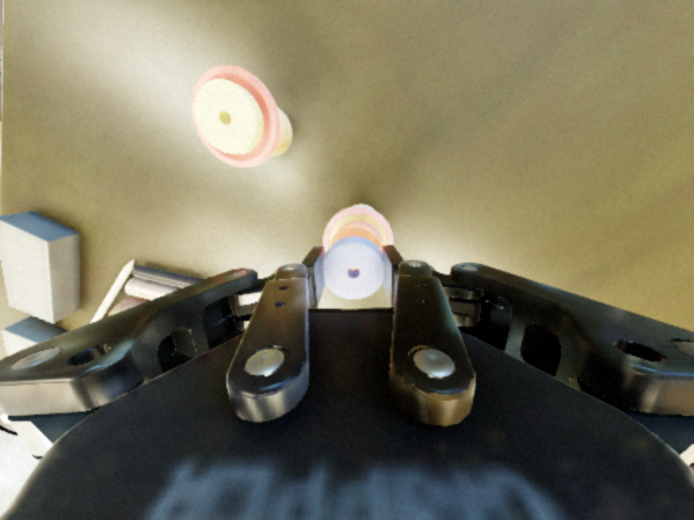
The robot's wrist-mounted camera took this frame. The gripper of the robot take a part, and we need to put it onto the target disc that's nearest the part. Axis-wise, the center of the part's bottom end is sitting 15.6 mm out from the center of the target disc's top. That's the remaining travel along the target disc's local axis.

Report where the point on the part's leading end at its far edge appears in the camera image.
(350, 290)

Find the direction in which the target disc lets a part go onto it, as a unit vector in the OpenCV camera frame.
[0.09, -0.42, 0.90]

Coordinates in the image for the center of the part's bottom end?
(353, 264)

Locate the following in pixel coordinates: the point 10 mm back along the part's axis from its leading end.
(353, 271)

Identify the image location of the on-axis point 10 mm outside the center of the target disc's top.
(354, 260)

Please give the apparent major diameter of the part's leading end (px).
61 px

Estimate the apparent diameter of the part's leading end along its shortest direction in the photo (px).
55 px

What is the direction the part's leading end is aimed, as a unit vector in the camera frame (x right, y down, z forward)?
[0.02, -0.40, 0.91]

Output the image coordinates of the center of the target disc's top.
(355, 254)

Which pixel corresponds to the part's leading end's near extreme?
(357, 235)

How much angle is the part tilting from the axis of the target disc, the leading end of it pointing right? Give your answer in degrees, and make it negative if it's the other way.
-3

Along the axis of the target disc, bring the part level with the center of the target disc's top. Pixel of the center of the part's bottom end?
(354, 254)

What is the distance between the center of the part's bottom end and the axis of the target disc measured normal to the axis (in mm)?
0.5 mm
